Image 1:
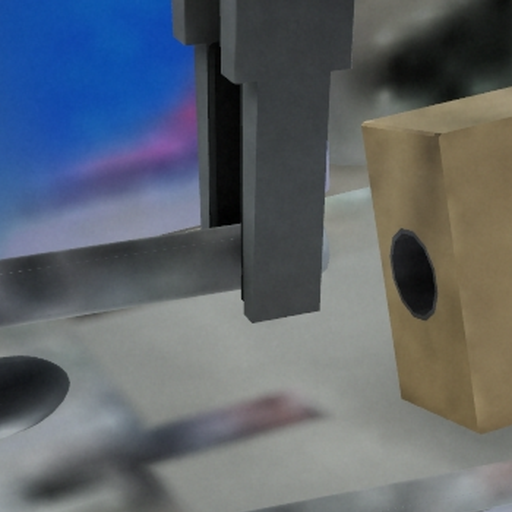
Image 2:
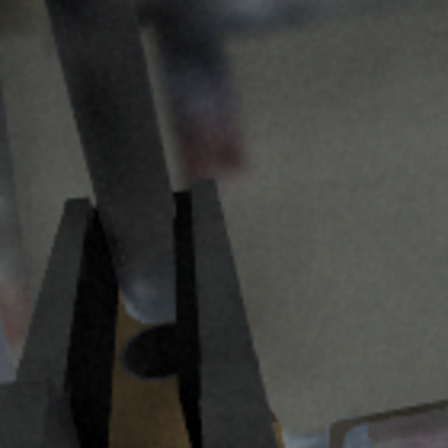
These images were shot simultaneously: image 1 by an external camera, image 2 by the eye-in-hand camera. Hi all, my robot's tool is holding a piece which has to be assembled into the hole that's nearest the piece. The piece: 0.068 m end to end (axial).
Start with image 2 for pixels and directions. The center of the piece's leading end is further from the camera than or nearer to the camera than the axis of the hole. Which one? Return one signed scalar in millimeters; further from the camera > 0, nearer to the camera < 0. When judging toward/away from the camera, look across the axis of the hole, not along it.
-10
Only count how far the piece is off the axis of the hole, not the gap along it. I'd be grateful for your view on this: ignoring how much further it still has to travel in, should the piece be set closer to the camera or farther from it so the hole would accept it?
farther
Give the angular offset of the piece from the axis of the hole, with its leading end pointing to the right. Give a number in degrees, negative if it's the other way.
-1
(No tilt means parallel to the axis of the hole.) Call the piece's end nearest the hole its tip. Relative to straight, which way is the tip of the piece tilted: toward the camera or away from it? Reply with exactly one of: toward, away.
away
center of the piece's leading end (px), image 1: [319, 244]
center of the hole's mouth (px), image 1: [413, 274]
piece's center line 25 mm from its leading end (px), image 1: [194, 263]
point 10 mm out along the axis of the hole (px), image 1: [367, 287]
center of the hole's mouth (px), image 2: [164, 349]
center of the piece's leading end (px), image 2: [159, 303]
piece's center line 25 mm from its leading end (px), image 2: [130, 181]
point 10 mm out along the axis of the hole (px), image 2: [153, 309]
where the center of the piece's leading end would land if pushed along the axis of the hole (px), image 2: [181, 381]
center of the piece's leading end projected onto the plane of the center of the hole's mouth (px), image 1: [404, 222]
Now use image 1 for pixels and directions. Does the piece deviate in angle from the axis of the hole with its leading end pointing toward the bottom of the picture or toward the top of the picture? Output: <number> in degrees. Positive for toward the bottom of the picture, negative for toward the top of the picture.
5
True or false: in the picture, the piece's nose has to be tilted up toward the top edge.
True
